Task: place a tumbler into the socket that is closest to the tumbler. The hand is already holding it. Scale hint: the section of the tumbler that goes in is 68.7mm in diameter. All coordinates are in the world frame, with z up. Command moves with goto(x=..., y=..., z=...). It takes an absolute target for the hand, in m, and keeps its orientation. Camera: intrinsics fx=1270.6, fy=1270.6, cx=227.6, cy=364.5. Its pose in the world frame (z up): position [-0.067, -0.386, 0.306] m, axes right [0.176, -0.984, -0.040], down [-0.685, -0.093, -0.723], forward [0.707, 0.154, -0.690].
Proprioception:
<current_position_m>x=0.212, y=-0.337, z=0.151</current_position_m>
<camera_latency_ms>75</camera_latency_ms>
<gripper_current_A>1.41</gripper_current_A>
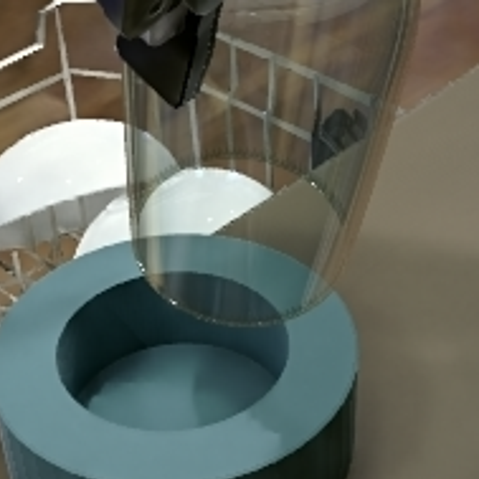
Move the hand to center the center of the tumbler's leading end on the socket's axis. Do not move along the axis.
goto(x=0.196, y=-0.317, z=0.151)
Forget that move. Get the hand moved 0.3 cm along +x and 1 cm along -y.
goto(x=0.215, y=-0.347, z=0.151)
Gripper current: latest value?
1.41 A
